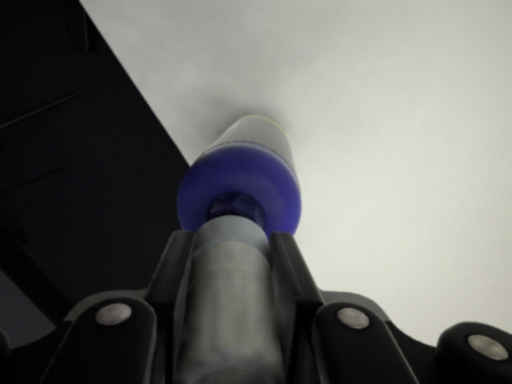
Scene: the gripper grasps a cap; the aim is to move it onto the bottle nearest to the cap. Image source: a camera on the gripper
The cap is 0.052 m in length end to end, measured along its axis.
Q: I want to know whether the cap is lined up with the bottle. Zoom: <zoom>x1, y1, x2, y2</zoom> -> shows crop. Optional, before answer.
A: <zoom>80, 134, 330, 384</zoom>
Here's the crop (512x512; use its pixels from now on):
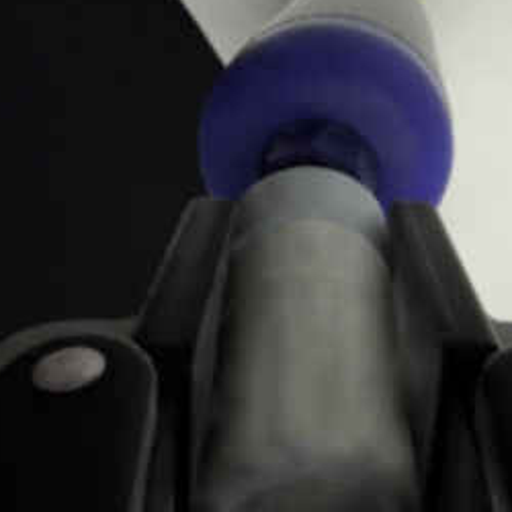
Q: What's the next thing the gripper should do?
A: Swing the cap's back end 7° to the left and 3° further from the camera, pivoting on its leading end. Move the cap 1.3 mm to the left and 3.5 mm nearer to the camera. Then slide it straight on.
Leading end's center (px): (307, 240)
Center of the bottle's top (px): (308, 205)
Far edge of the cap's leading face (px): (288, 308)
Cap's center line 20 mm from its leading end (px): (307, 318)
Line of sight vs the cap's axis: 29°
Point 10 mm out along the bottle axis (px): (299, 236)
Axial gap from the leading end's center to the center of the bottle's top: 4.5 mm
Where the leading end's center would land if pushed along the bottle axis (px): (311, 226)
